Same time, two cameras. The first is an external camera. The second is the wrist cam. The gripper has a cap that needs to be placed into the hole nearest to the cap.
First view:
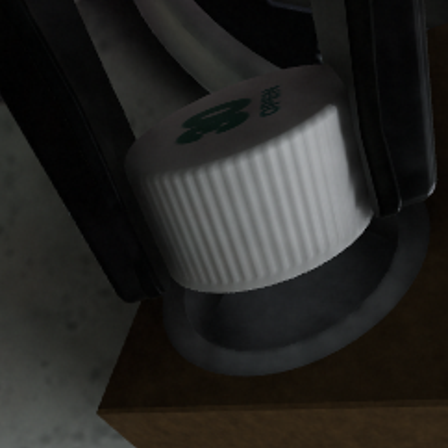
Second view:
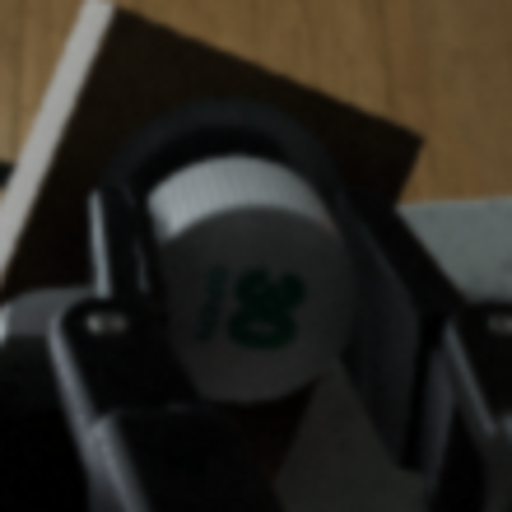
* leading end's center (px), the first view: (266, 229)
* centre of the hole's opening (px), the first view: (282, 260)
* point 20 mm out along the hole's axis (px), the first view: (223, 139)
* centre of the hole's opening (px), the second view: (219, 232)
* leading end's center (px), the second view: (230, 253)
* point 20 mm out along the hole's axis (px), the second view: (262, 271)
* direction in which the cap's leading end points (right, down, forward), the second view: [-0.04, -0.32, 0.95]
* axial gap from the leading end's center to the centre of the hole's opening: 4.6 mm
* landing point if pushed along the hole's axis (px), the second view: (221, 245)
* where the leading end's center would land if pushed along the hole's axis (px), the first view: (277, 253)
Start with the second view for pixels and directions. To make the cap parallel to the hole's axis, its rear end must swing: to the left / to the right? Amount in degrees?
right, 8°
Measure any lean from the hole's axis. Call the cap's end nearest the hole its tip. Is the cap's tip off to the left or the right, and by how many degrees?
The right, 8°
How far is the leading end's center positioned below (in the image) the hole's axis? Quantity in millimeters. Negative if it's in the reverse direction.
1.9
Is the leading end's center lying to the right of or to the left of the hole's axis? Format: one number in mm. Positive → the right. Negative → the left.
0.4
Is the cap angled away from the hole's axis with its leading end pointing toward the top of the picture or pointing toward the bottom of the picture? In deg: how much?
up, 10°
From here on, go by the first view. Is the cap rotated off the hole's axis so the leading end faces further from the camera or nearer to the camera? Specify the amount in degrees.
nearer, 10°
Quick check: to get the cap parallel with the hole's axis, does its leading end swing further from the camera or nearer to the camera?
further
